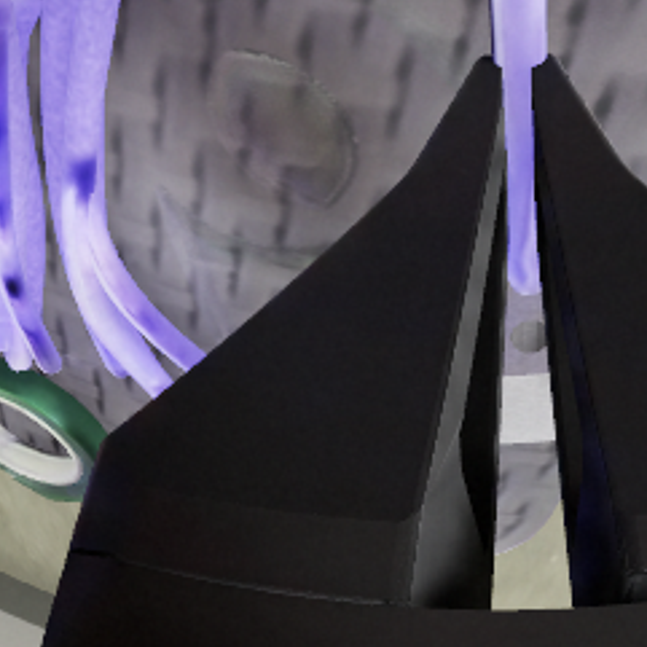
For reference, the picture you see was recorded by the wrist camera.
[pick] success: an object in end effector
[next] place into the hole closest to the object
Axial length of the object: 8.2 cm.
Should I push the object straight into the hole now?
No. Tilt the object's rear end 4 degrees to the near side, pivoting on its leading end. Move the object 6.5 mm to the far side. Then slide it straight in.

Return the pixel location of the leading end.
(528, 284)

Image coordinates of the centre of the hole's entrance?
(531, 336)

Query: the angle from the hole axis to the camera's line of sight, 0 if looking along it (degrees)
29

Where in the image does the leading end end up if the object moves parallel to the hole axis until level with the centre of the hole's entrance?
(530, 364)
